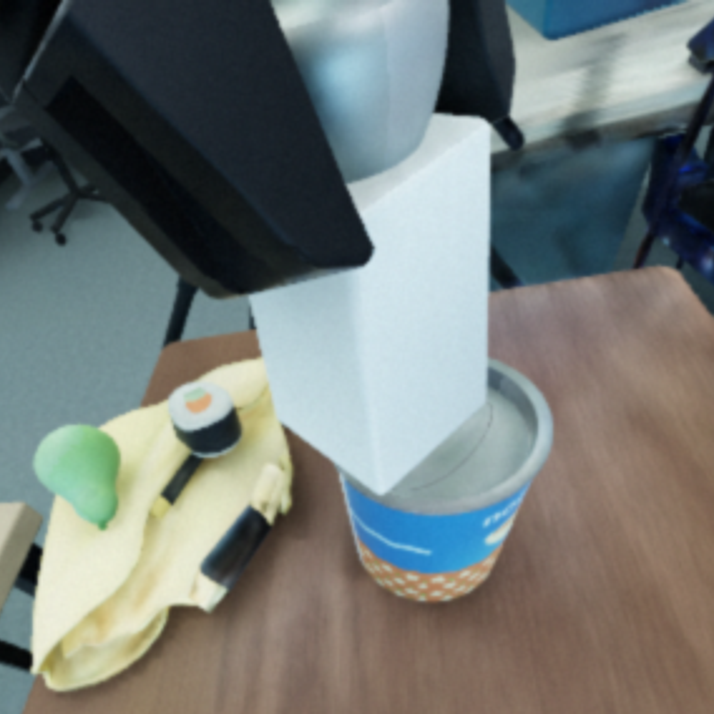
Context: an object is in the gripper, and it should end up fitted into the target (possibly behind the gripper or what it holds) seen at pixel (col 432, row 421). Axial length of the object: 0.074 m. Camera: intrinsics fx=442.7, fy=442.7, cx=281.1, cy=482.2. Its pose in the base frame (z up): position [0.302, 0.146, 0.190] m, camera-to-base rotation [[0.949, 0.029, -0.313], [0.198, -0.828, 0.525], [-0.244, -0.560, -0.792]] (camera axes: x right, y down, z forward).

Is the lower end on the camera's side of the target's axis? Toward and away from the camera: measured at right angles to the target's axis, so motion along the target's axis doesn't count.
Yes

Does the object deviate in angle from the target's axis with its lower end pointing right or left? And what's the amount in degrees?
0.1° left

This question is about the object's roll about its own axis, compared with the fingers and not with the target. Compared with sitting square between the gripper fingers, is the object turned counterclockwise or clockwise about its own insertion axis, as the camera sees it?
Clockwise

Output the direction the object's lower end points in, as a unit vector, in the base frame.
[0.00, 0.01, -1.00]

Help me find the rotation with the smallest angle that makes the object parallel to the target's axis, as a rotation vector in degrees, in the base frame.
[0, 0, 0]

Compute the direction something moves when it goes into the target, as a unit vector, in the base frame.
[0.00, 0.00, -1.00]

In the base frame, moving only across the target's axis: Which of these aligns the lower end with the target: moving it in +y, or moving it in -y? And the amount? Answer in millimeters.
23.0 mm +y
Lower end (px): [375, 411]
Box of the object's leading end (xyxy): [275, 343, 488, 500]
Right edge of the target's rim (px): [536, 414]
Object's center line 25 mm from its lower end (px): [366, 325]
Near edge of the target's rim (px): [437, 500]
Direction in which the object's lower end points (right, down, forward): [0.24, 0.55, 0.80]
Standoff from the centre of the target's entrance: 29.5 mm
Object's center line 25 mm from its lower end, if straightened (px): [365, 325]
